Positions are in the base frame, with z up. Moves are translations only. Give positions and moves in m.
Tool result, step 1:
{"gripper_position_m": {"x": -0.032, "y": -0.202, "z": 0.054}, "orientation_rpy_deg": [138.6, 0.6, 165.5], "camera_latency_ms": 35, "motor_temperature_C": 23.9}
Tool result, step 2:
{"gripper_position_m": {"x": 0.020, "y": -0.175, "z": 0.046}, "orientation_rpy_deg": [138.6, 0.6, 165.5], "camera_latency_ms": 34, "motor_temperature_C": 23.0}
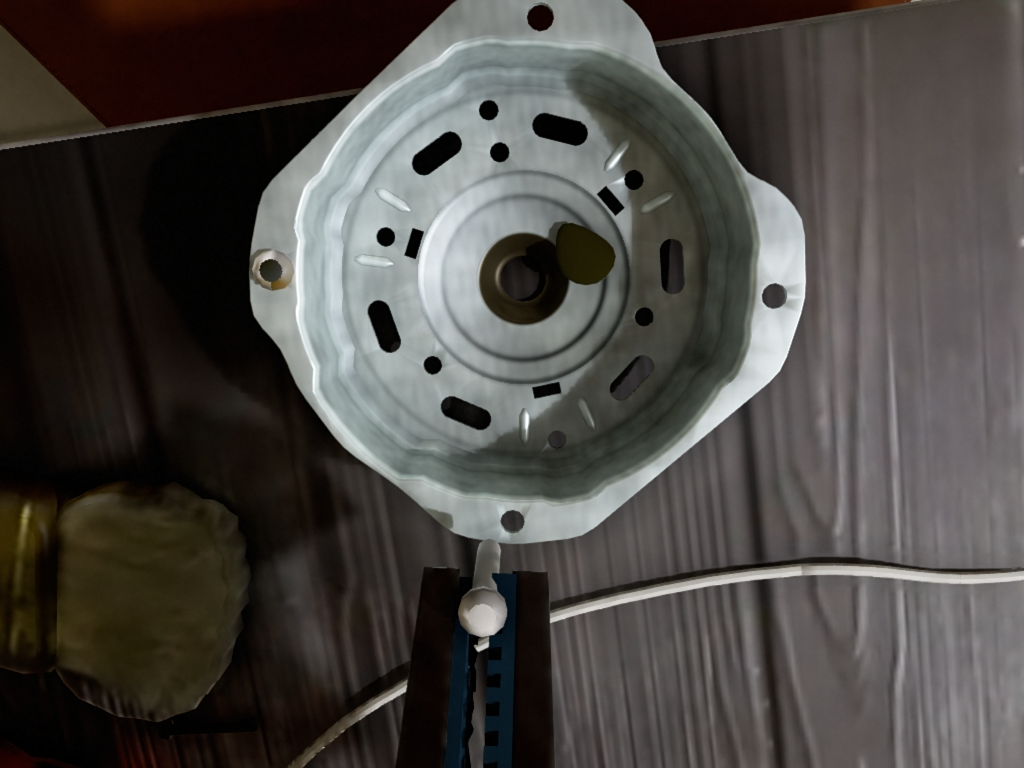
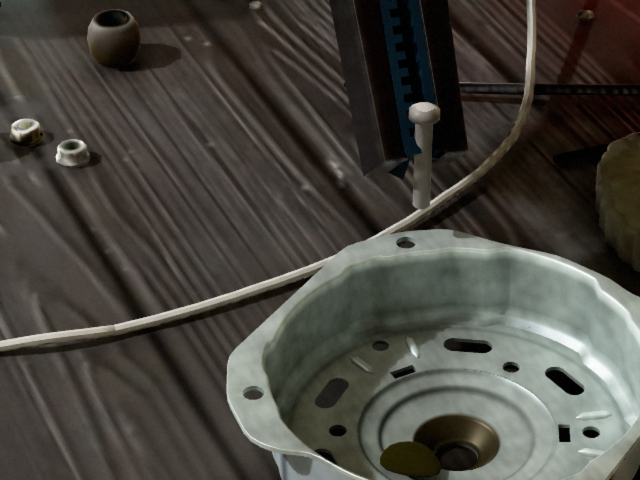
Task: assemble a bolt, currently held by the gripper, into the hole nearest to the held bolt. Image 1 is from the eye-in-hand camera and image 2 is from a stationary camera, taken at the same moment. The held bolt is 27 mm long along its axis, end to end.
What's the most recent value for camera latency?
34 ms
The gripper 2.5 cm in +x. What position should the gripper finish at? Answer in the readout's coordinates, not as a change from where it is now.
{"x": 0.045, "y": -0.175, "z": 0.046}
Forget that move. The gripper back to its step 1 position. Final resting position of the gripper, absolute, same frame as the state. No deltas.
{"x": -0.032, "y": -0.202, "z": 0.054}
